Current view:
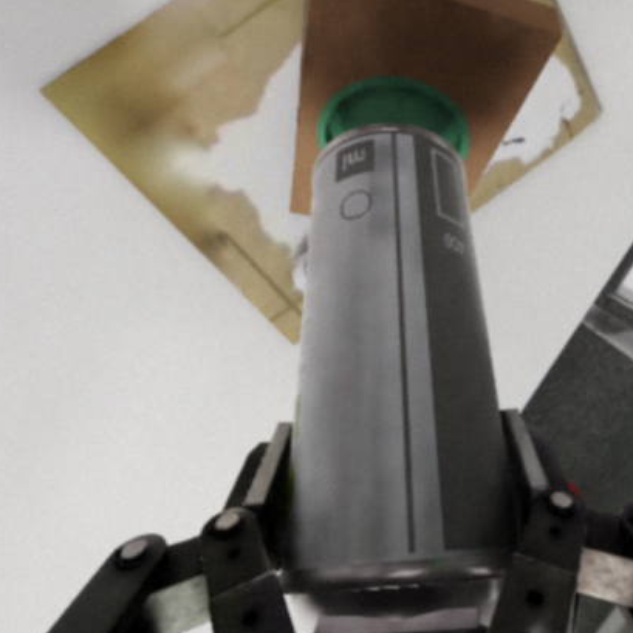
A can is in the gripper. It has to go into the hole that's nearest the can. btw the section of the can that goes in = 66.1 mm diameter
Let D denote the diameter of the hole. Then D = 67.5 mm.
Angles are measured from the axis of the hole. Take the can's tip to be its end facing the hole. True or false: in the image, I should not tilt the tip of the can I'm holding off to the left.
True
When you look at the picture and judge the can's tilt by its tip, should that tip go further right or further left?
The tip should go further right.
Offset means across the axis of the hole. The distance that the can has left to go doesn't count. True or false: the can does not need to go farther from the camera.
False
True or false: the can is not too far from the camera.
True
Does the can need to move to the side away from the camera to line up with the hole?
Yes
